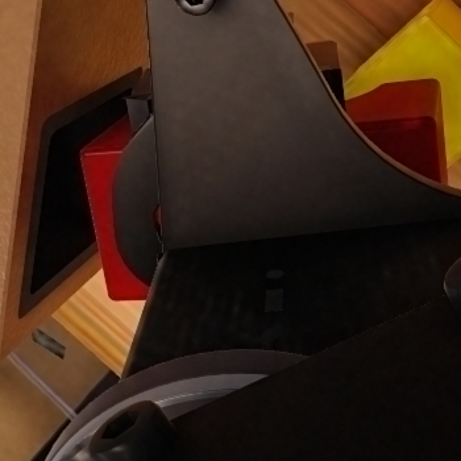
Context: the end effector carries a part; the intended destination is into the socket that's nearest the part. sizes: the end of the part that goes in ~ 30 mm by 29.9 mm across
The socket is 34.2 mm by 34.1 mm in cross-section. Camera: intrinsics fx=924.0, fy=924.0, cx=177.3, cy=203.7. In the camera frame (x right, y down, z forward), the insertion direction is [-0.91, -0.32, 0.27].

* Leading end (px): [119, 201]
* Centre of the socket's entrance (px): [83, 187]
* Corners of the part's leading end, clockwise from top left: [75, 149], [130, 107], [154, 243], [106, 304]
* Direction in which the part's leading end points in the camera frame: [-0.95, 0.06, 0.31]
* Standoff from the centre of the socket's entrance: 8 mm
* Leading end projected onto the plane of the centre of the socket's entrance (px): [82, 187]
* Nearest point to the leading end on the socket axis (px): [120, 200]
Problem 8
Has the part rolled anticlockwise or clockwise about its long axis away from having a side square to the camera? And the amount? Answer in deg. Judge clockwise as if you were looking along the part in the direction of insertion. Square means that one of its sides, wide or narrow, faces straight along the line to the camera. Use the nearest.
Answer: Anticlockwise, 18°
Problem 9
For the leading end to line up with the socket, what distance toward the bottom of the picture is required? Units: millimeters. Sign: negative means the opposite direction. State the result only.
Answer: 0
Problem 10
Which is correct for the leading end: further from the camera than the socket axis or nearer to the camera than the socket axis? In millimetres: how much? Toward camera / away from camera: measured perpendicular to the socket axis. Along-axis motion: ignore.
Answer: Nearer, 1 mm
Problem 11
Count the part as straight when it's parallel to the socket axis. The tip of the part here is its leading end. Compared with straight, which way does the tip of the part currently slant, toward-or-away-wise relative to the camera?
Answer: Away from the camera
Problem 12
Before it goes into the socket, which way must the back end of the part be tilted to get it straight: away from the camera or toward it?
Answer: The back end must be tilted 5° away from the camera.
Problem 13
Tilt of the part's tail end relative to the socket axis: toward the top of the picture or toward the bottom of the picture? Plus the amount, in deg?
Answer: Up, 22°
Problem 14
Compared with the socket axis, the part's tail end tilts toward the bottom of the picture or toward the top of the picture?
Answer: Up
